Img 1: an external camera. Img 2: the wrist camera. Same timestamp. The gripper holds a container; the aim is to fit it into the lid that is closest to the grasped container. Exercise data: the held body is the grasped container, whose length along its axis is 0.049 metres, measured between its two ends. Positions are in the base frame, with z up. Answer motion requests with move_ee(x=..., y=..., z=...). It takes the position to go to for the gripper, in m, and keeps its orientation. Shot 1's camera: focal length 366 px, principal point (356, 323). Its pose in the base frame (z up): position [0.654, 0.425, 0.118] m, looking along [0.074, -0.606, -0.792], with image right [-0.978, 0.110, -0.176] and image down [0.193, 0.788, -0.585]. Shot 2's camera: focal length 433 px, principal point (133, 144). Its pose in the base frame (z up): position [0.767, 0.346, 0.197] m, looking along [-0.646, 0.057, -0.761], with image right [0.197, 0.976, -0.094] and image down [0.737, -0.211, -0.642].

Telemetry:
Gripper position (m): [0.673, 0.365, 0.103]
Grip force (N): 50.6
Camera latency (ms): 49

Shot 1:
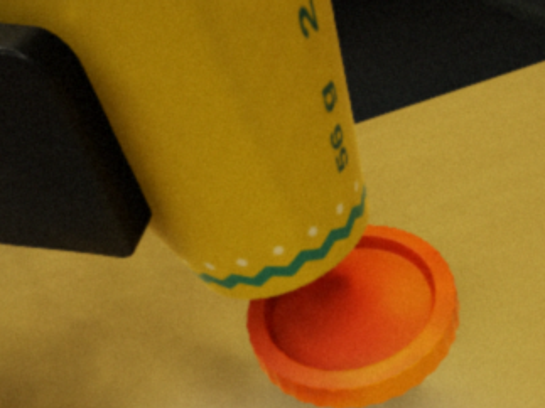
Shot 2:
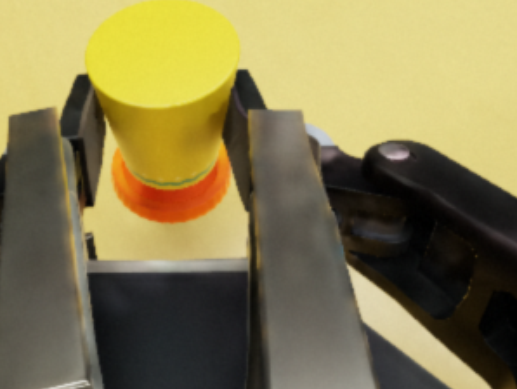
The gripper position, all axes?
[0.673, 0.365, 0.103]
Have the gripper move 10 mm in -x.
move_ee(x=0.663, y=0.365, z=0.103)
